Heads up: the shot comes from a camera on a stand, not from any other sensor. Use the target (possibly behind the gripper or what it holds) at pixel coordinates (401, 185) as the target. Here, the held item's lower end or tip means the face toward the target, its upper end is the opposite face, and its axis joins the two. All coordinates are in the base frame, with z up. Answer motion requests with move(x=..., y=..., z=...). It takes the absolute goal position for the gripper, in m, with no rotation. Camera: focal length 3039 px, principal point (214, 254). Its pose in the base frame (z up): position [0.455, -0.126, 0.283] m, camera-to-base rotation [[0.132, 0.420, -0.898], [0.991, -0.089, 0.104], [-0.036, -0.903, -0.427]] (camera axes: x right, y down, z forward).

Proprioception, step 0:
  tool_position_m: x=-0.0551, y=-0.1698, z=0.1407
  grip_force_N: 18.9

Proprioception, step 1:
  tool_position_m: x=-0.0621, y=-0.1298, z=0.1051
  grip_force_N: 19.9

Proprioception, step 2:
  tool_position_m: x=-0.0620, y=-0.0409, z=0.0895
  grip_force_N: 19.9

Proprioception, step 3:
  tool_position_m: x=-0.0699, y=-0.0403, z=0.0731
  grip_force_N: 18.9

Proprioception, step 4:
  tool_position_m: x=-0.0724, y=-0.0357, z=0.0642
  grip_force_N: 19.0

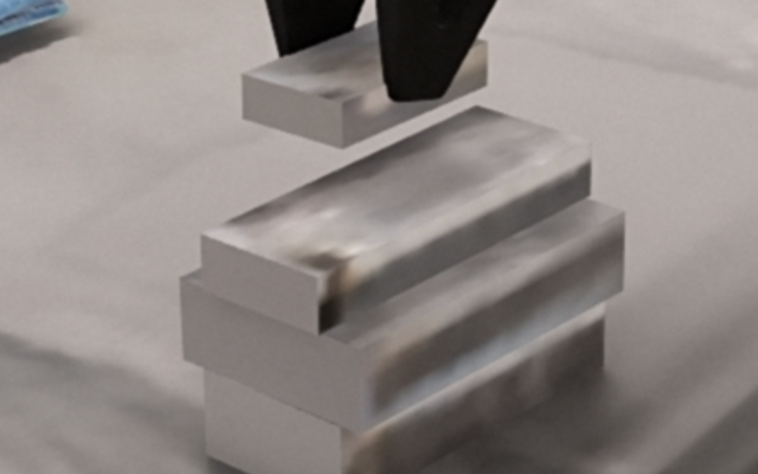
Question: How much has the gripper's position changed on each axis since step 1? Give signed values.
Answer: x=-0.0103, y=0.0941, z=-0.0409
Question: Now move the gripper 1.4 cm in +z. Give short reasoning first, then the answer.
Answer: Now at x=-0.0724, y=-0.0357, z=0.0642
Move by x=0.0000, y=0.0000, z=0.0140
x: -0.0724 + 0.0000 = -0.0724
y: -0.0357 + 0.0000 = -0.0357
z: 0.0642 + 0.0140 = 0.0782
=> move(x=-0.0724, y=-0.0357, z=0.0782)
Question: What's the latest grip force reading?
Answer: 19.0 N
